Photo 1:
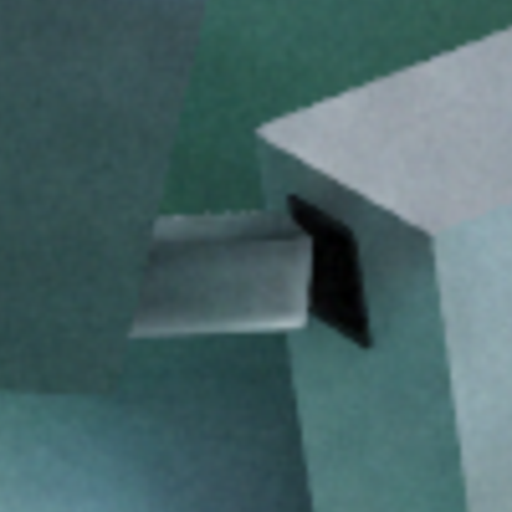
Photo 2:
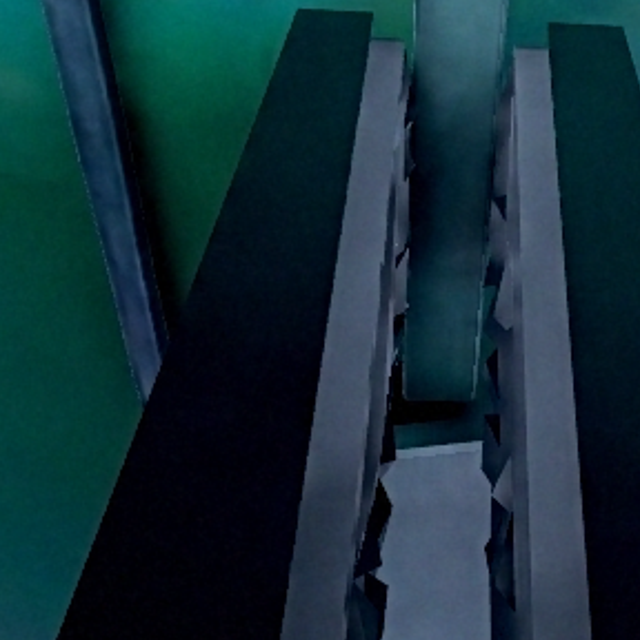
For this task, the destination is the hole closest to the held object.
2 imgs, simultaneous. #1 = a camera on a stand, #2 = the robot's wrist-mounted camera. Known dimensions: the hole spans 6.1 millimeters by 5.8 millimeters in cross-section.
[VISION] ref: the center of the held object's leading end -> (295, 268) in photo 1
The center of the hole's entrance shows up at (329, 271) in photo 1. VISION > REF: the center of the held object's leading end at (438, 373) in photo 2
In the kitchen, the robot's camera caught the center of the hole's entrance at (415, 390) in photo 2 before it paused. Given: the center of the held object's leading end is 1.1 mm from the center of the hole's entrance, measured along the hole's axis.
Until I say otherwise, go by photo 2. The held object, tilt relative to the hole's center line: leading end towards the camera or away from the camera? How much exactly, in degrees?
16 degrees away

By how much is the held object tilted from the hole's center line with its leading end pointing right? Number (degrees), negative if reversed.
-8

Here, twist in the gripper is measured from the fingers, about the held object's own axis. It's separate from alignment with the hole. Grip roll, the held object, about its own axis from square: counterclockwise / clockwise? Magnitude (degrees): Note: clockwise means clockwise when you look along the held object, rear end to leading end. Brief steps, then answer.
Across its leading end, its midline runs from (403, 373) to (474, 373)
Square in the fingers, that would run from (403, 372) to (474, 374)
So it's rolled about 2° counterclockwise
=> 2 degrees counterclockwise

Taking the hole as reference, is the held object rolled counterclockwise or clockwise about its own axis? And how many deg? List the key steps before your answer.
Across its leading end, its midline runs from (403, 373) to (474, 373)
Matched to the hole, that would run from (403, 372) to (474, 374)
So it's rolled about 2° counterclockwise
=> 2 degrees counterclockwise
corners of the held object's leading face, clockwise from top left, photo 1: (282, 206), (316, 237), (308, 331), (274, 299)
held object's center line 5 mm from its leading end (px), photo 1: (209, 273)
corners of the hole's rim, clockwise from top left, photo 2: (379, 369), (455, 361), (453, 412), (371, 421)
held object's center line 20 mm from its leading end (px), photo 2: (451, 150)
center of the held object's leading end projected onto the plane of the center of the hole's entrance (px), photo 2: (440, 386)
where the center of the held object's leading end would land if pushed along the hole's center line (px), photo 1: (312, 262)

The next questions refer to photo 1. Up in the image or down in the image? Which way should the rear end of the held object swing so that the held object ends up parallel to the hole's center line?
down

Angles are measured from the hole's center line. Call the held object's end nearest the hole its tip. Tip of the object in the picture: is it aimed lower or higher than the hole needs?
lower
